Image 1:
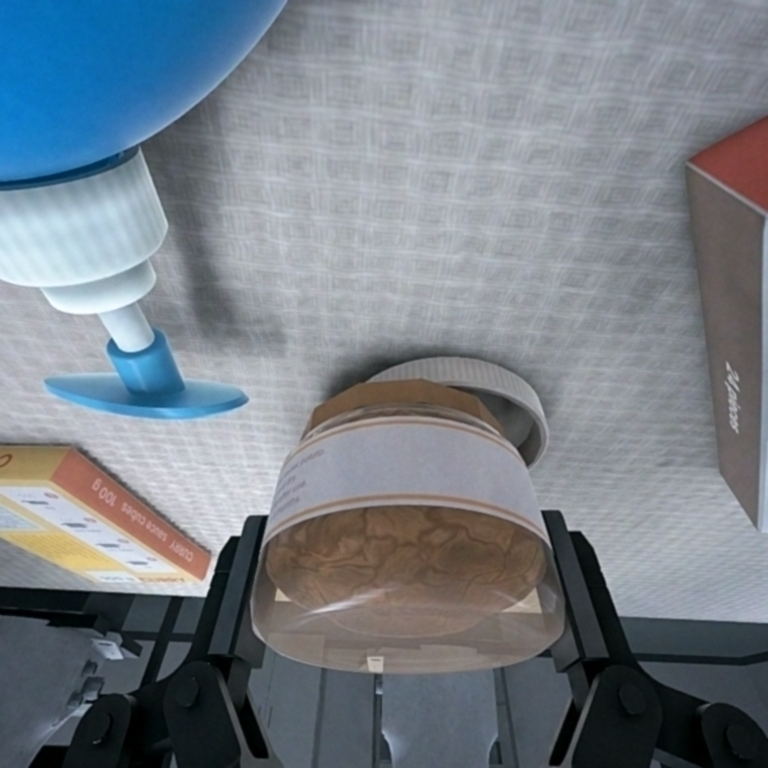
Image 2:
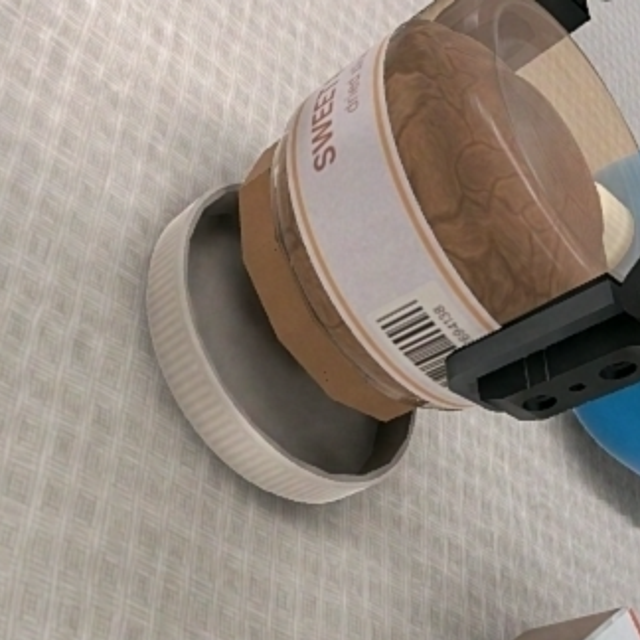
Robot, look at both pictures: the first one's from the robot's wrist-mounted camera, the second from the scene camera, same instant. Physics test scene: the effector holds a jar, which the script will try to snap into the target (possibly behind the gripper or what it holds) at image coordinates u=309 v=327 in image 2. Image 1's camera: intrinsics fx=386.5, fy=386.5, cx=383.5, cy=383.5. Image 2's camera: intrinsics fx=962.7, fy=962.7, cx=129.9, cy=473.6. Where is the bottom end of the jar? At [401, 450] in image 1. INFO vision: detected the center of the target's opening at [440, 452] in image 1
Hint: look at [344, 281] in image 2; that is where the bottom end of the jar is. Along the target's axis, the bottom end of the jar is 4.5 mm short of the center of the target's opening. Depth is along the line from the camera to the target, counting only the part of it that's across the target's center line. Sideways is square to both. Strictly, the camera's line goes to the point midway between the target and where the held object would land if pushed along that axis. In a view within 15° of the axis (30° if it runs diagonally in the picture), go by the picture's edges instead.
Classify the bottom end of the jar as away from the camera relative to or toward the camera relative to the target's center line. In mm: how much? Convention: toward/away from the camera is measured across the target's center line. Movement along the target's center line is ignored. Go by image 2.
away, 17.2 mm
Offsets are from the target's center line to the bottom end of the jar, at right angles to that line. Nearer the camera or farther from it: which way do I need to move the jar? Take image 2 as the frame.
Nearer the camera.
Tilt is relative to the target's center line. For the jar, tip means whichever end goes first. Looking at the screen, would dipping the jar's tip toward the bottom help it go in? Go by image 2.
Yes
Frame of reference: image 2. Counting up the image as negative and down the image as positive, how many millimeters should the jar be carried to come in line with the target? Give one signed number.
+5.3 mm
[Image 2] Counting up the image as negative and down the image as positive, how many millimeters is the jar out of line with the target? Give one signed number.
-5.3 mm
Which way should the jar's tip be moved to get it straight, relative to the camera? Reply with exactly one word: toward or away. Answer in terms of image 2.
away
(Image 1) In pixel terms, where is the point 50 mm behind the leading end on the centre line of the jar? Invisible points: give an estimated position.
[403, 593]
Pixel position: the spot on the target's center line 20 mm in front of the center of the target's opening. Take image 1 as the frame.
[445, 499]
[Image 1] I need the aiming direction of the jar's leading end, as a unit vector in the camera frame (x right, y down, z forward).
[0.02, -0.70, 0.72]
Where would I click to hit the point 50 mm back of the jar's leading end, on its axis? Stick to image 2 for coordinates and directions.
[524, 176]
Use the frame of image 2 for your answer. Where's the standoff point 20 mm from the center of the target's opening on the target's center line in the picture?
[372, 289]
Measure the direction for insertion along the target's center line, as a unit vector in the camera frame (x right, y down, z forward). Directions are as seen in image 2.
[-0.59, 0.33, 0.74]
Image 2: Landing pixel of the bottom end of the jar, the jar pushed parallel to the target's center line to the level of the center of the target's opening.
[330, 289]
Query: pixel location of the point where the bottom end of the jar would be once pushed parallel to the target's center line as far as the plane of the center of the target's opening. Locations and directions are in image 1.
[401, 440]
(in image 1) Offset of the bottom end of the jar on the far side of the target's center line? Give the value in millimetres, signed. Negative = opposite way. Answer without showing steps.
-9.4
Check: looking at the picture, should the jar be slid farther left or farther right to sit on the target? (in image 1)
Farther right
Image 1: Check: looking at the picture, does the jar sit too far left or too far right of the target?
Too far left
